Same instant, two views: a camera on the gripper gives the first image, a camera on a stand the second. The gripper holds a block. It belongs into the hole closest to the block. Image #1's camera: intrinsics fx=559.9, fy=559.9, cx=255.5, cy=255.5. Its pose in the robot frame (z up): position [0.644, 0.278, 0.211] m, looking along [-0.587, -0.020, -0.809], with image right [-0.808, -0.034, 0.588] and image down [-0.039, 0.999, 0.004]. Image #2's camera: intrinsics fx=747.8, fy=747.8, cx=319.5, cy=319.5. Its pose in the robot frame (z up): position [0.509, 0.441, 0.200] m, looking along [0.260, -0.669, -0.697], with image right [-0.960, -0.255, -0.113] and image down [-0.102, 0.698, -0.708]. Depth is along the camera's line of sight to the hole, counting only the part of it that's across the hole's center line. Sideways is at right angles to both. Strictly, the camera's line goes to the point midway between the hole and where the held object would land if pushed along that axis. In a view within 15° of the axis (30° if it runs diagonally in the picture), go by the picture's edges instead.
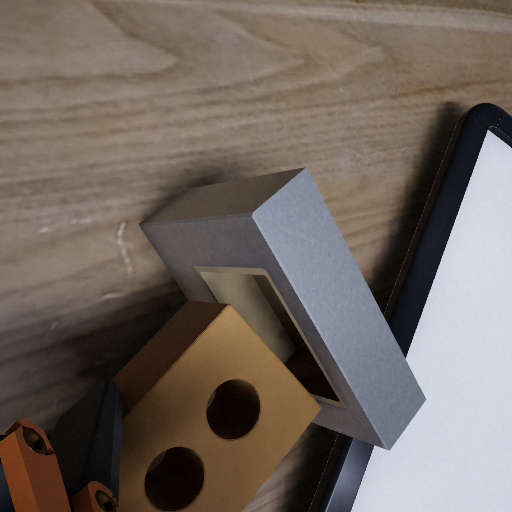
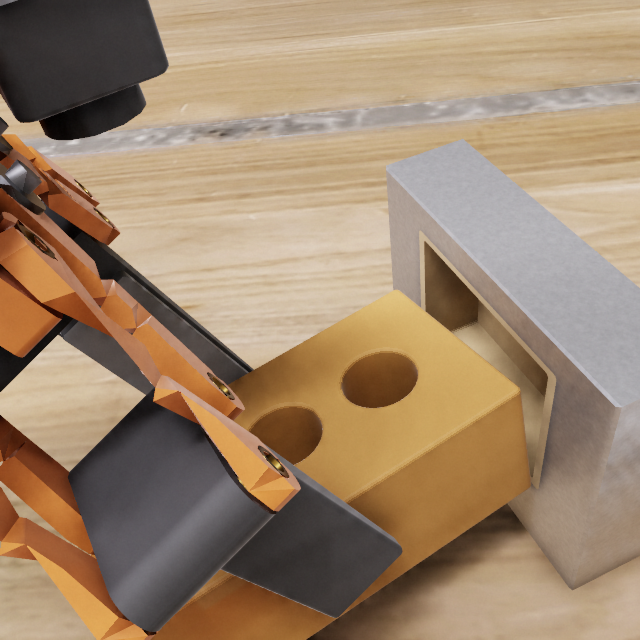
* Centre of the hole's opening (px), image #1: (267, 334)
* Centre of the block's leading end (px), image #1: (253, 350)
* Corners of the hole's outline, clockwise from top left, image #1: (199, 271), (265, 275), (340, 402), (269, 380)
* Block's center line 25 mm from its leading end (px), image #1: (207, 403)
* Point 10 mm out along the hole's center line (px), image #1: (249, 353)
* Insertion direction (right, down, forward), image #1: [0.65, -0.59, 0.47]
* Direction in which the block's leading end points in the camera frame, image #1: [0.64, -0.68, 0.36]
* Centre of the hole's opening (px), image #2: (477, 356)
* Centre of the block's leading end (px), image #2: (462, 382)
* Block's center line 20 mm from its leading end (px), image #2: (401, 420)
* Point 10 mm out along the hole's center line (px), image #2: (444, 370)
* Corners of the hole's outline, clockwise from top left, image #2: (424, 239), (548, 375), (532, 479), (426, 343)
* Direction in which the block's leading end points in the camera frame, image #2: [0.85, -0.48, 0.23]
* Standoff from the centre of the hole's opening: 6.1 mm
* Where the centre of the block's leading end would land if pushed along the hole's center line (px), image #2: (482, 374)
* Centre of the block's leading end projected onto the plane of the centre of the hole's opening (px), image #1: (264, 339)
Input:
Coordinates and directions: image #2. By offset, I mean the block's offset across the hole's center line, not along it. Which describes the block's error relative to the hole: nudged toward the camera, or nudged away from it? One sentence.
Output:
It's nudged away from the camera.
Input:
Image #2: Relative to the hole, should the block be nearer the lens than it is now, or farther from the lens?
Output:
Nearer
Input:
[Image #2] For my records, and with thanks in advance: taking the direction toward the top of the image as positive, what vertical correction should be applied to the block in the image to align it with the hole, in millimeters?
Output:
+5.0 mm
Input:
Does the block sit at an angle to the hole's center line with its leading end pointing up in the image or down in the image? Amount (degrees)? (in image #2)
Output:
8° up
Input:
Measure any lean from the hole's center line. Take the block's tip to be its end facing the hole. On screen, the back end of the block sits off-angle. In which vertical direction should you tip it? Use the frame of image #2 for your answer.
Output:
Up
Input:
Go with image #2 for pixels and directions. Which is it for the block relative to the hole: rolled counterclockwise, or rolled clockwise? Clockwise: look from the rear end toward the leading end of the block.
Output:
Counterclockwise
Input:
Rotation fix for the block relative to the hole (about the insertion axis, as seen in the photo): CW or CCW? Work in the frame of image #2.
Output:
CW
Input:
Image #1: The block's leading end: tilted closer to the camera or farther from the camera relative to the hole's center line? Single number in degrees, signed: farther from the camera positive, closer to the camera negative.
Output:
-7
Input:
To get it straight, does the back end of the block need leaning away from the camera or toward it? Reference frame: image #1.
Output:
Toward the camera
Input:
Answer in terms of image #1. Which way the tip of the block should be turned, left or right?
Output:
It should be turned to the right.
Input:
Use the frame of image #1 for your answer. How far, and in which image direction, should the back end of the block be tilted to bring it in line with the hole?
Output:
3° to the left
